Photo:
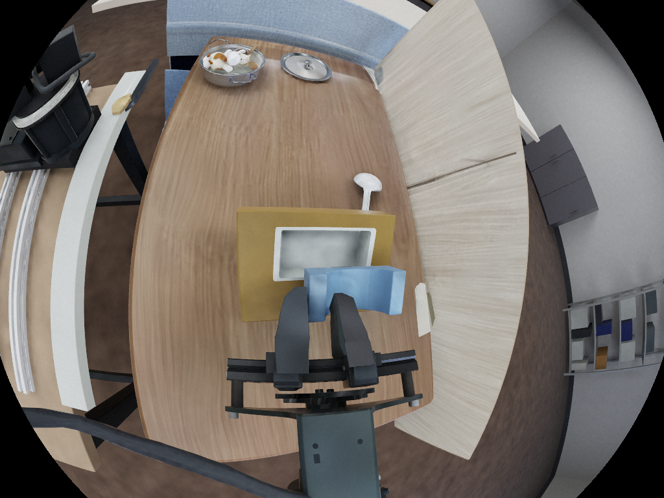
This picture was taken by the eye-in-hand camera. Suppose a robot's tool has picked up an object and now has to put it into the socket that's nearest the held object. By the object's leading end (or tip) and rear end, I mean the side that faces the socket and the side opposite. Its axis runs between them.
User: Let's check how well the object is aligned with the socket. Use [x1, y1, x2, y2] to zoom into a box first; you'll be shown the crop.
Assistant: [220, 170, 400, 350]
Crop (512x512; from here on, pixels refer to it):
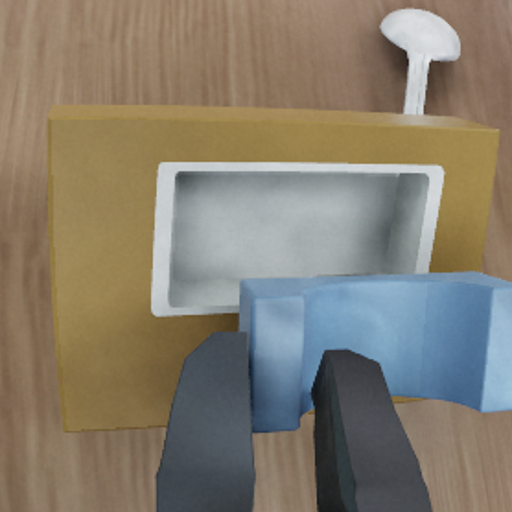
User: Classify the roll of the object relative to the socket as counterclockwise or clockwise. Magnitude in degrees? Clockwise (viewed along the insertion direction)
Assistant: 1° counterclockwise
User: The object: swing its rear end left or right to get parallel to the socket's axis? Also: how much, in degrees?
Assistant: 6° right
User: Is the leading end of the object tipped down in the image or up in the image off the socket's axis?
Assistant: down
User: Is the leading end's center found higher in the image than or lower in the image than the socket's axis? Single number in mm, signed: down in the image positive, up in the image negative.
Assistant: 22.0
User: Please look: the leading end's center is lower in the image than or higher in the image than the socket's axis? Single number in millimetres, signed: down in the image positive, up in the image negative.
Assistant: 22.0
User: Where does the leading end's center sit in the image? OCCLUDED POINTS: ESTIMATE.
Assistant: (360, 331)
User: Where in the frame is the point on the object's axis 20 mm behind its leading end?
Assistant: (383, 352)
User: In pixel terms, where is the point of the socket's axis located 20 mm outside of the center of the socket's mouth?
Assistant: (329, 265)
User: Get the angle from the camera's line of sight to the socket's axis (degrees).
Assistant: 25
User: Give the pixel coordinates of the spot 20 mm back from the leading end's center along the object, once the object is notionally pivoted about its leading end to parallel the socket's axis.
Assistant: (393, 367)
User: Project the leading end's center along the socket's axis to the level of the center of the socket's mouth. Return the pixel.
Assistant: (343, 312)
